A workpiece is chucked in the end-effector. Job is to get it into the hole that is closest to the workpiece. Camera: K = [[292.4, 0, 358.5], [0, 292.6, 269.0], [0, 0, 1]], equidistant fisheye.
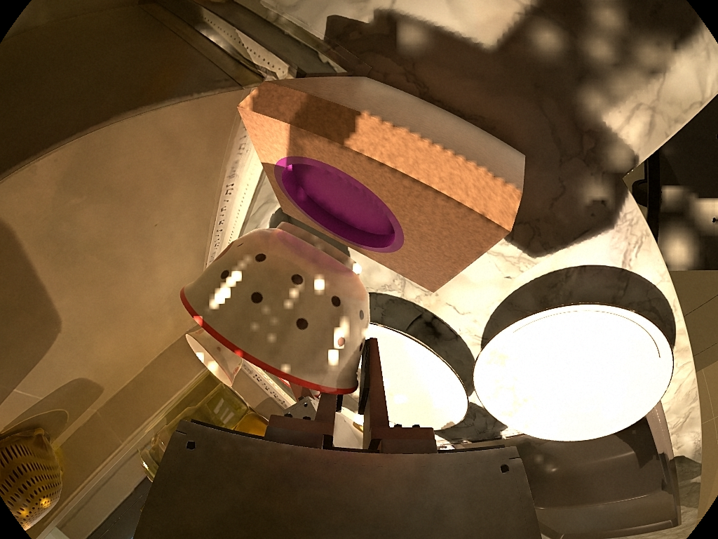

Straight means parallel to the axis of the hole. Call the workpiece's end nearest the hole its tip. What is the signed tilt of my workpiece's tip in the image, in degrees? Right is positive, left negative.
-2.3°

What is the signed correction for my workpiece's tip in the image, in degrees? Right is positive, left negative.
2.3°

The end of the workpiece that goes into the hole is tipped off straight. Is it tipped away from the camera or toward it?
toward

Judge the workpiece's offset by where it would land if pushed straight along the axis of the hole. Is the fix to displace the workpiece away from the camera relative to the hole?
No

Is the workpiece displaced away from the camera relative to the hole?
Yes

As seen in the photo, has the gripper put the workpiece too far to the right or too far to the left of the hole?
It has put it too far to the right.

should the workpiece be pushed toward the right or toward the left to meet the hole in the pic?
toward the left
